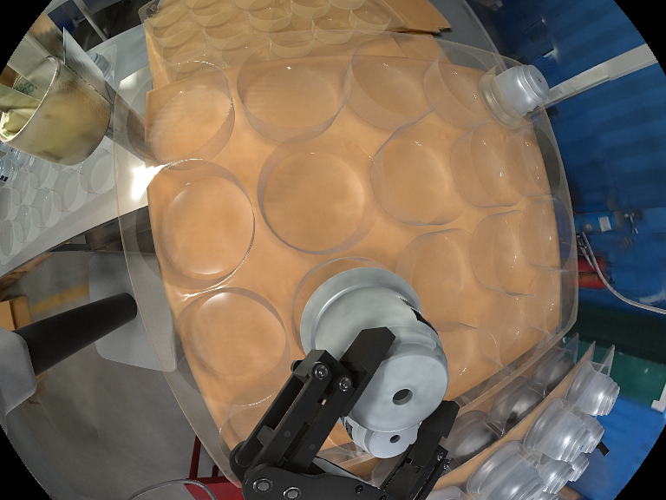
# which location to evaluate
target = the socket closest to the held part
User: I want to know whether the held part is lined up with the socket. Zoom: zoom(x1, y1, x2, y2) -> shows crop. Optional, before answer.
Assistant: zoom(290, 230, 500, 440)
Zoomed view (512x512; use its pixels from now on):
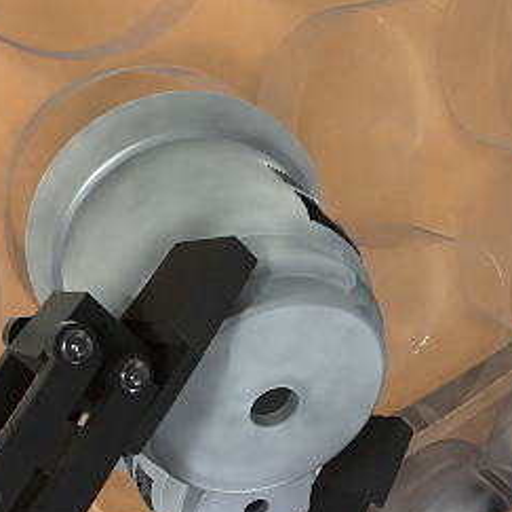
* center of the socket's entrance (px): (157,217)
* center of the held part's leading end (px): (179,239)
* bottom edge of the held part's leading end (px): (172,364)
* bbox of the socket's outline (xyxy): [4, 69, 289, 351]
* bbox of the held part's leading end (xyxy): [26, 90, 319, 364]
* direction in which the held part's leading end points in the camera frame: [-0.11, -0.12, 0.99]
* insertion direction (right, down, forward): [-0.21, -0.02, 0.98]
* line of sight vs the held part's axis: 27°
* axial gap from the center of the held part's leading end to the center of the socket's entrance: 22 mm
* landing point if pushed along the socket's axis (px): (158,219)
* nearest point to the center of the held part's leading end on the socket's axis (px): (178,237)
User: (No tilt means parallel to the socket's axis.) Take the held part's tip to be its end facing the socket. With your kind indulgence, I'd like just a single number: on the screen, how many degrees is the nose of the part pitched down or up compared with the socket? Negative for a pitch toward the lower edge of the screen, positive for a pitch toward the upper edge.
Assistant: +6°
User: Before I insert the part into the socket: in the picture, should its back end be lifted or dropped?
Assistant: Lifted
